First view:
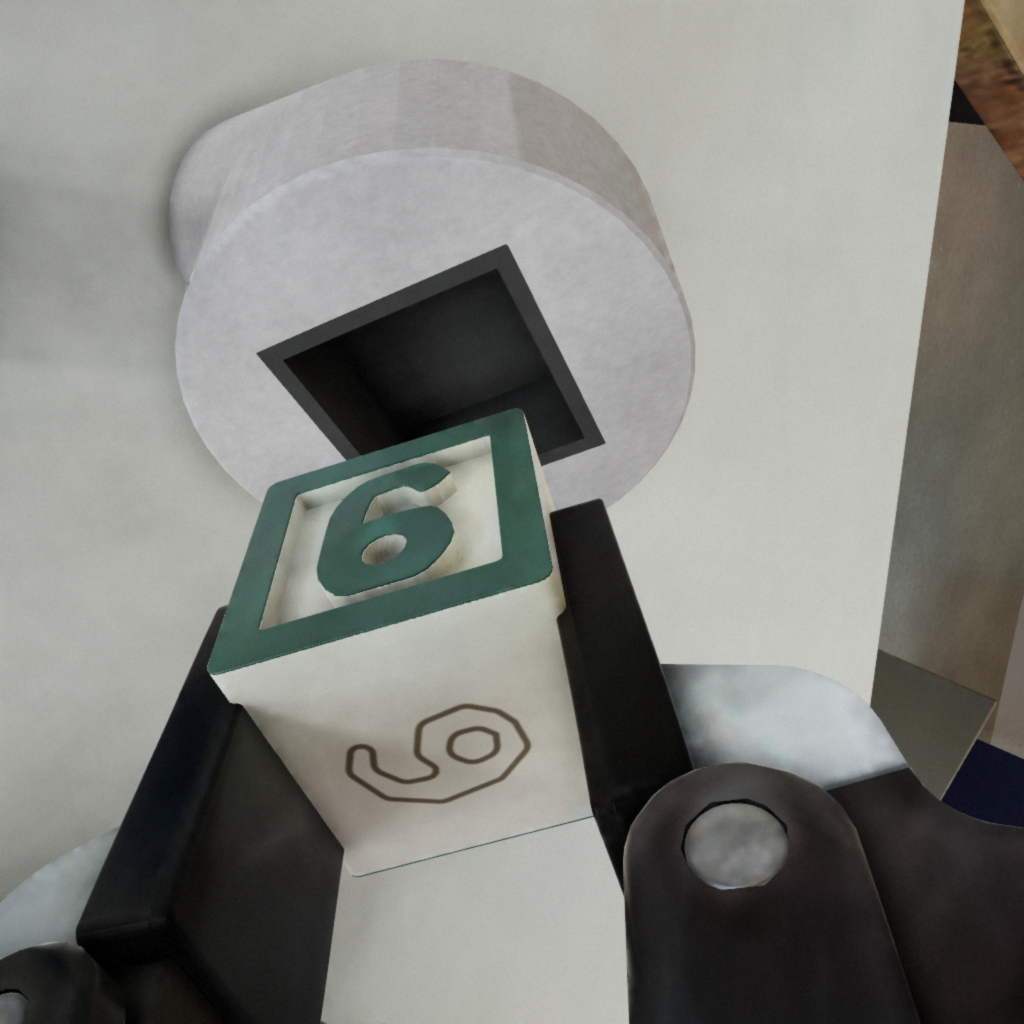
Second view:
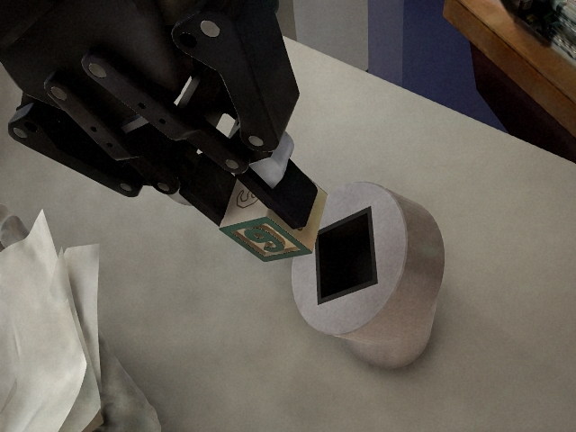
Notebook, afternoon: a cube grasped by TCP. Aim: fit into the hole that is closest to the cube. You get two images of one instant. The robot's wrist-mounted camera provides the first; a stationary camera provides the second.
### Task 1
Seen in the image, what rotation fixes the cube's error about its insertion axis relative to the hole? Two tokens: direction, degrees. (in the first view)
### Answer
anticlockwise 8

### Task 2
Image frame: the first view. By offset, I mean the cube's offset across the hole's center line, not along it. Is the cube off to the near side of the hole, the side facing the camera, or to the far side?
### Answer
near

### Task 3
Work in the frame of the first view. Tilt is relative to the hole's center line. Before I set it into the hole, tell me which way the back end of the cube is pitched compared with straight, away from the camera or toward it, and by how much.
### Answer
Toward the camera by 15°

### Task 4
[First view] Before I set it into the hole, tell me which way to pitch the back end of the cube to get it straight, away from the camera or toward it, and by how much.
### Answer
Away from the camera by 15°

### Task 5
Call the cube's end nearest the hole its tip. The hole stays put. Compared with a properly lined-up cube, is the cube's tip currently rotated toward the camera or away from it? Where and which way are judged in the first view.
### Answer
The tip is rotated 15° away from the camera.
